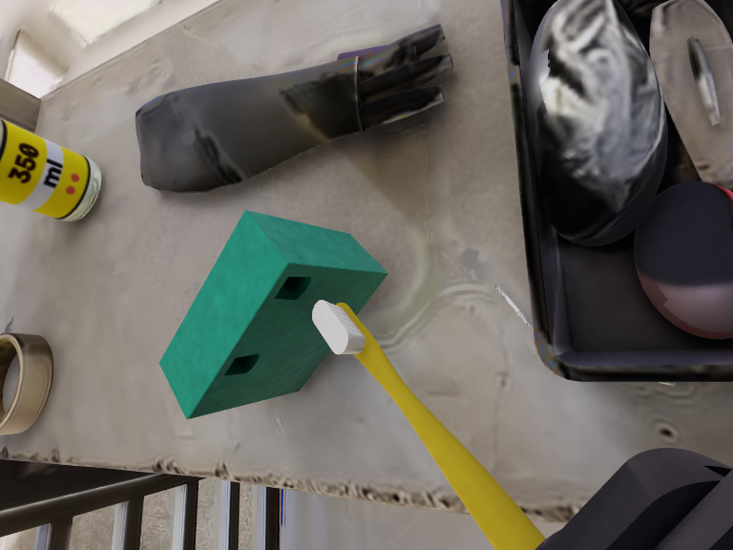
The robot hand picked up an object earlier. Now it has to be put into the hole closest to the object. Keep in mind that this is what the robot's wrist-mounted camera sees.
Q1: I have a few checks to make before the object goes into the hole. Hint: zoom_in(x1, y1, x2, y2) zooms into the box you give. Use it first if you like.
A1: zoom_in(240, 230, 430, 420)
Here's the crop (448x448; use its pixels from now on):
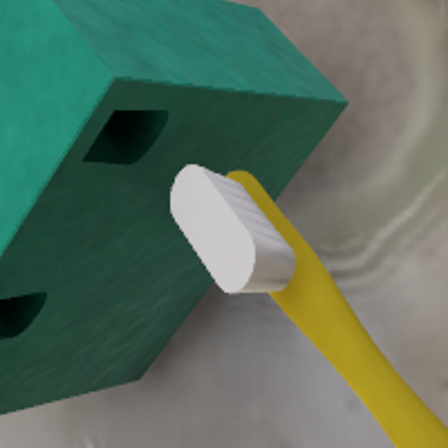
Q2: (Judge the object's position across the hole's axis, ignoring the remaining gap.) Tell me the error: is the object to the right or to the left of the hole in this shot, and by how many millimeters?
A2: To the right, 5.9 millimeters
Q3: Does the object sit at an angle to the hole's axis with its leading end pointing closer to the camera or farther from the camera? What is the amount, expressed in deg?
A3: Farther, 18.6°
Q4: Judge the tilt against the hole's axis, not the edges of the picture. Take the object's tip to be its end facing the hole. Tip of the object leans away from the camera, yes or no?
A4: Yes
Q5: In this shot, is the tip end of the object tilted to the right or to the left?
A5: It's tilted to the right.
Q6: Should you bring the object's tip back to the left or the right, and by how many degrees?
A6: The left, 2.0°
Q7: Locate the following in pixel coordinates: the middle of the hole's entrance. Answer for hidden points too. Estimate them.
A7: [128, 137]
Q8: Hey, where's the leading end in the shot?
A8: [204, 181]
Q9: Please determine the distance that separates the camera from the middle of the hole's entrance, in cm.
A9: 18.8 cm
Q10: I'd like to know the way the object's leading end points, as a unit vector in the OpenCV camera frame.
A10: [-0.48, -0.50, 0.72]
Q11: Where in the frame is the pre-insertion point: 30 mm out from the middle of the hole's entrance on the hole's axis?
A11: [216, 250]
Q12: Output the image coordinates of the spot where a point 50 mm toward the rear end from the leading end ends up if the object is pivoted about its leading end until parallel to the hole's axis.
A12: [376, 395]
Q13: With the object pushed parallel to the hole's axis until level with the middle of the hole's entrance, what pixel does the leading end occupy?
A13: [154, 119]
